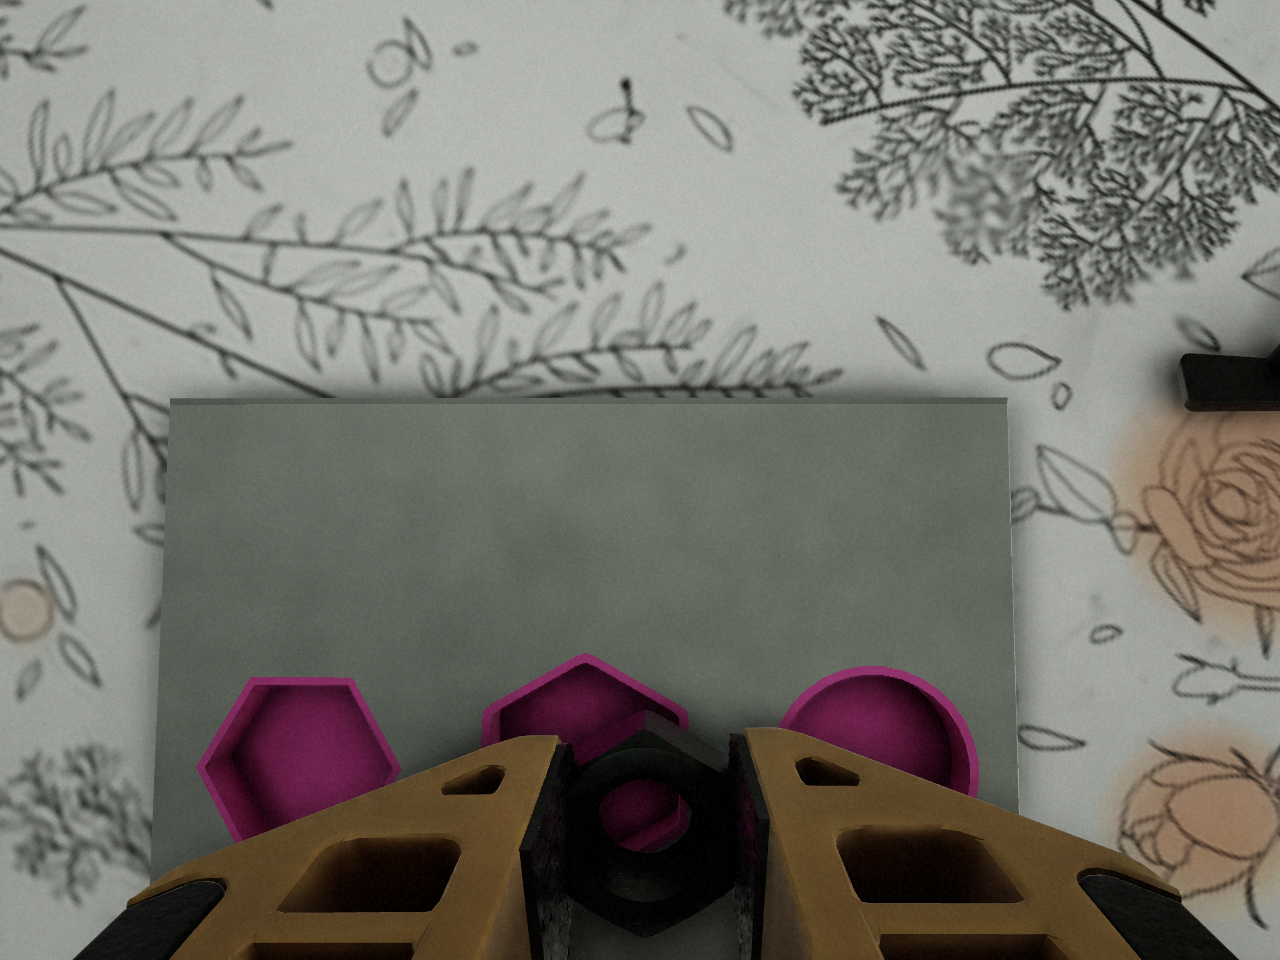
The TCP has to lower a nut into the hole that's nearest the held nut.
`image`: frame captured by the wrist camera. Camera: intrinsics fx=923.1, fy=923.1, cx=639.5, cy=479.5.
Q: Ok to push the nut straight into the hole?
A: Not yet. Tilt the nut's back end 2.7 degrees toward the top of the picture, pivoting on its leading end. Shift the nut 6.7 mm to the left and 2.5 mm toward the top of the picture. Then push it straight in.
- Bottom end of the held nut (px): (645, 801)
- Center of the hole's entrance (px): (584, 769)
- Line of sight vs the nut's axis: 17.4 degrees
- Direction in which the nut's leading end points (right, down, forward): [0.02, 0.03, 1.00]
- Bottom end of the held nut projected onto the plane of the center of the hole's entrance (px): (646, 793)
